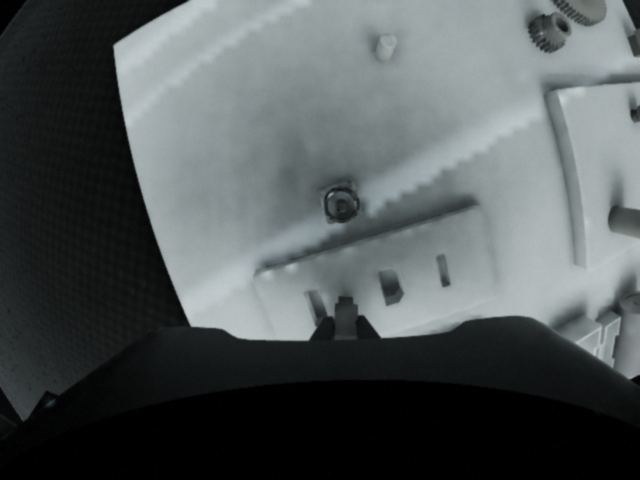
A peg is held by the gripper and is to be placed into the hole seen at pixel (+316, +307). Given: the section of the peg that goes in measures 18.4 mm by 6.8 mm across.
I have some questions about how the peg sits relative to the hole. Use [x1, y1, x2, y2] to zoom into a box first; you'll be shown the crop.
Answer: [280, 220, 410, 350]
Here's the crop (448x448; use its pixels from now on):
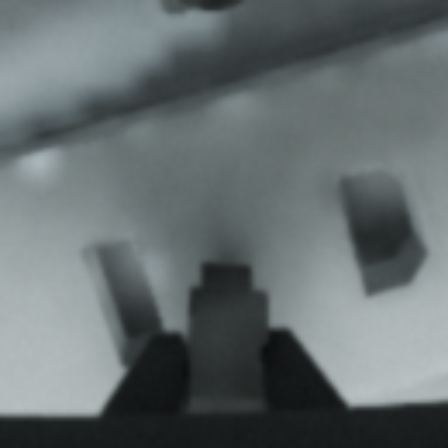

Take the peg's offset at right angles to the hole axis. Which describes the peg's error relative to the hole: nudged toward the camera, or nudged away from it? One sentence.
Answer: It's nudged away from the camera.

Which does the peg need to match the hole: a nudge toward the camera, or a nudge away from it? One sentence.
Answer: It needs a nudge toward the camera.

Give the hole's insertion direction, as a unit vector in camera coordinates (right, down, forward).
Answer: [0.05, -0.18, 0.98]

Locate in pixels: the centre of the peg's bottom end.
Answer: (220,321)

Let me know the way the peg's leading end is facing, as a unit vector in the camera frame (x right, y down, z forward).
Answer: [0.05, -0.30, 0.95]

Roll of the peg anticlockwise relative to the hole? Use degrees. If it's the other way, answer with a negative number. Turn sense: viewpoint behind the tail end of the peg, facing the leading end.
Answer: -20.7

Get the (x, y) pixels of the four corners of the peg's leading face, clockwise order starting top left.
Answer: (201,262), (251,265), (238,377), (191,374)

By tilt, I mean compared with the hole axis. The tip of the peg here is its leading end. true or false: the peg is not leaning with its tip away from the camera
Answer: true

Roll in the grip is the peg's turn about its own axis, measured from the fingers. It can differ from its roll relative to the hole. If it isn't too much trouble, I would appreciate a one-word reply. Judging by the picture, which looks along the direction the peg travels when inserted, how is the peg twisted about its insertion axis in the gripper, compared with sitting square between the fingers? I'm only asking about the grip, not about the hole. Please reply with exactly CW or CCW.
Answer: CW

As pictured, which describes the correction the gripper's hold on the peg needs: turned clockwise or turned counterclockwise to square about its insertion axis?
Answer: It needs to be turned counterclockwise.

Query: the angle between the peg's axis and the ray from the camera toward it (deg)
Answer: 31.0

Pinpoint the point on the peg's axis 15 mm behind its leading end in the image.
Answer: (223,381)

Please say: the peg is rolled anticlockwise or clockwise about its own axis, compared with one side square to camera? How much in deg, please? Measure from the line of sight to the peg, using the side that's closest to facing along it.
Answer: 7.1° clockwise

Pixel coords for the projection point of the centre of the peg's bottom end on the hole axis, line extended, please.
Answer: (126,306)

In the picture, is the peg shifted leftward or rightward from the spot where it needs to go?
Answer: It's shifted rightward.

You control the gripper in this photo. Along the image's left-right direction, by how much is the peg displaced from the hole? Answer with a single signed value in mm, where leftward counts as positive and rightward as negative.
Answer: -13.1 mm

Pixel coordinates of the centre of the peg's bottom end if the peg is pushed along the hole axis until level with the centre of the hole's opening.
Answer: (220,317)

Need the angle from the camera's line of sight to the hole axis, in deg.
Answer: 23.2

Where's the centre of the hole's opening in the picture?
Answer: (127,302)
